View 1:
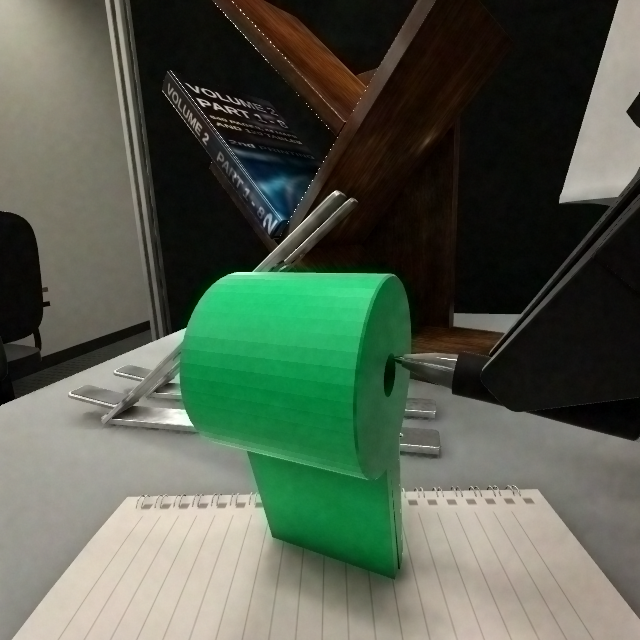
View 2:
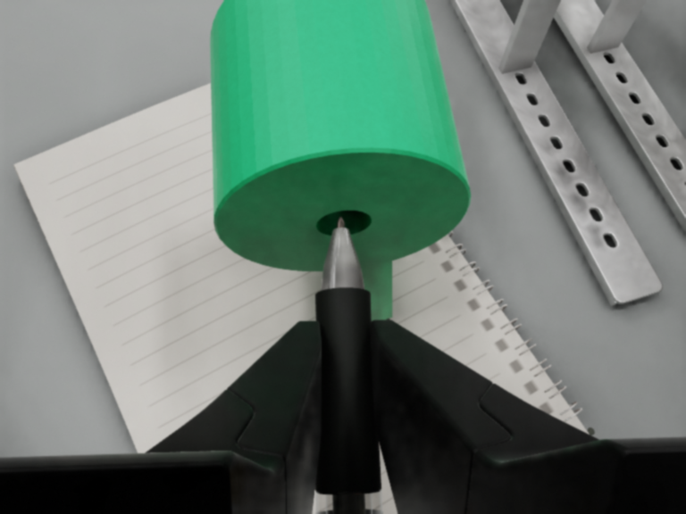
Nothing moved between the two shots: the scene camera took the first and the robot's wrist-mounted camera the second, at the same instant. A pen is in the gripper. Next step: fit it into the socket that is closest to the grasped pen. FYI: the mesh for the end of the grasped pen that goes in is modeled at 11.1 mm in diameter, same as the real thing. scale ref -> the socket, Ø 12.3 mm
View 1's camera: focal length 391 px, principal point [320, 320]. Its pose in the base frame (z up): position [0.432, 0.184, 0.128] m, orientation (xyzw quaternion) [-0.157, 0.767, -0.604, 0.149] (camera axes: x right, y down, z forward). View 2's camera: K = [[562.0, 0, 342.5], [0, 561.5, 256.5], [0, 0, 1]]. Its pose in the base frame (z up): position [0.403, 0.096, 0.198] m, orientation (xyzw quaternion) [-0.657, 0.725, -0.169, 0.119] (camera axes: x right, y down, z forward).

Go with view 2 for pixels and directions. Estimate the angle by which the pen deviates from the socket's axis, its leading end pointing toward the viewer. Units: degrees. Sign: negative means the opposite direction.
5
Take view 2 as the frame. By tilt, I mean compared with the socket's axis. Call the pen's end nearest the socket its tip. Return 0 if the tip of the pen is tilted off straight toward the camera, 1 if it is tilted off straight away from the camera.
0
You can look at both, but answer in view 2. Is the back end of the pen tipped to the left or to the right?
left
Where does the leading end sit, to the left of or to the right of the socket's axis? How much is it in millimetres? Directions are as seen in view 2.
1 mm left
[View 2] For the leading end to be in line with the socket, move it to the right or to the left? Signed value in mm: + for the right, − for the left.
1
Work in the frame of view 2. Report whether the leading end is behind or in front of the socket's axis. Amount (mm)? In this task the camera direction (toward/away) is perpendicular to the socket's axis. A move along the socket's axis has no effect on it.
5 mm in front
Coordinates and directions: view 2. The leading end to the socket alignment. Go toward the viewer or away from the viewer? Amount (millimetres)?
5 mm away
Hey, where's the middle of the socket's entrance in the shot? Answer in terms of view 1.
[389, 375]
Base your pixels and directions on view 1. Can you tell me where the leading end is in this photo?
[392, 358]
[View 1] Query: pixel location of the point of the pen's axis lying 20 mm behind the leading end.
[470, 375]
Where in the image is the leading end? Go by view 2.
[340, 217]
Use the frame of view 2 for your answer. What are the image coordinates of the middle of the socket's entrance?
[343, 223]
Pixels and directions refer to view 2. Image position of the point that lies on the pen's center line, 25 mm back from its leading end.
[344, 335]
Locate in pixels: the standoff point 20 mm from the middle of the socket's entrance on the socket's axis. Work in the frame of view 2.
[354, 310]
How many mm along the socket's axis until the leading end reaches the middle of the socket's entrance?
1 mm
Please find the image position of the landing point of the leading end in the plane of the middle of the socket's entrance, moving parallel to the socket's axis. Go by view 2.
[340, 212]
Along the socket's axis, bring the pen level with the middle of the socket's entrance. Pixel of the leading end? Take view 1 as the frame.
[388, 357]
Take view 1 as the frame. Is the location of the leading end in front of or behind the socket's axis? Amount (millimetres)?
3 mm in front
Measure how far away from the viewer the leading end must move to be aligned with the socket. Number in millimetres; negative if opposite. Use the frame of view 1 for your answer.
3
